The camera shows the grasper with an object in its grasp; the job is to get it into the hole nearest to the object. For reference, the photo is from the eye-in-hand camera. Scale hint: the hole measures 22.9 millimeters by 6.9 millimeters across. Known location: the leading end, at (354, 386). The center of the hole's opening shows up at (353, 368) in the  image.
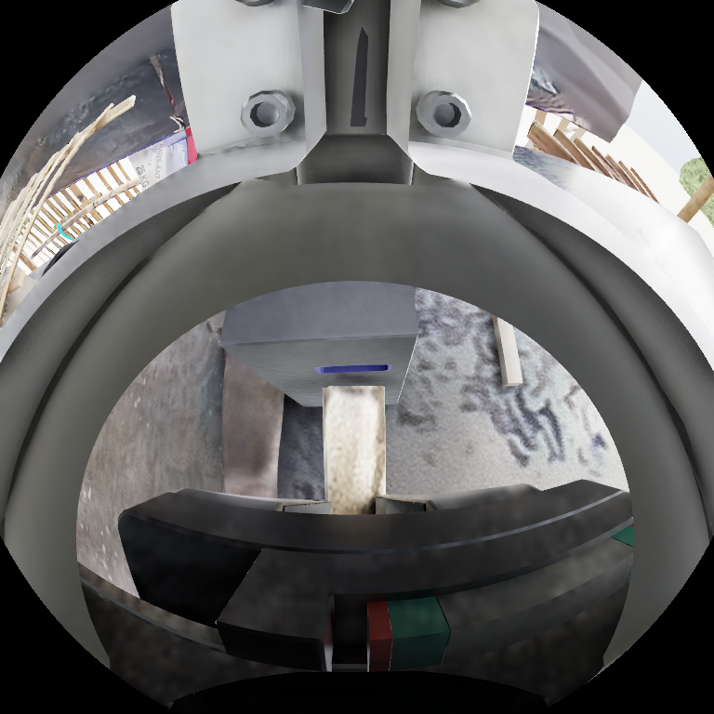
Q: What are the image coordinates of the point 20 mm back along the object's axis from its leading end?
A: (355, 442)

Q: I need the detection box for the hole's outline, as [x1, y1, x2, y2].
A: [318, 364, 388, 373]

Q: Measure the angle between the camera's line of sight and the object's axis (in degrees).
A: 88°

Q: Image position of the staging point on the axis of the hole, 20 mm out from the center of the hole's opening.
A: (353, 429)

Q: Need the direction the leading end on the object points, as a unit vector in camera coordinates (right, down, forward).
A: [-0.02, -0.99, 0.14]

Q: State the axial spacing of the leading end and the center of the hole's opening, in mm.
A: 4 mm

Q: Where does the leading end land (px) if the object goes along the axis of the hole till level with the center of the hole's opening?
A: (353, 376)

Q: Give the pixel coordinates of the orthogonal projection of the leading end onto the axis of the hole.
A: (353, 380)

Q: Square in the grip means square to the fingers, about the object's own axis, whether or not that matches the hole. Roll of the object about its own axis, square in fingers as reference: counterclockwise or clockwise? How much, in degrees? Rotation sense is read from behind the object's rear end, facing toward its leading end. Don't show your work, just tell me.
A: Clockwise, 18°

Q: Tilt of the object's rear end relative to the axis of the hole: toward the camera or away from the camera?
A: Away

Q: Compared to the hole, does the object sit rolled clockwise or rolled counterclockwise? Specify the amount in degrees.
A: Clockwise, 23°

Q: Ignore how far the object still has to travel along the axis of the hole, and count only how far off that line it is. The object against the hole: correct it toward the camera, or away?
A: toward the camera
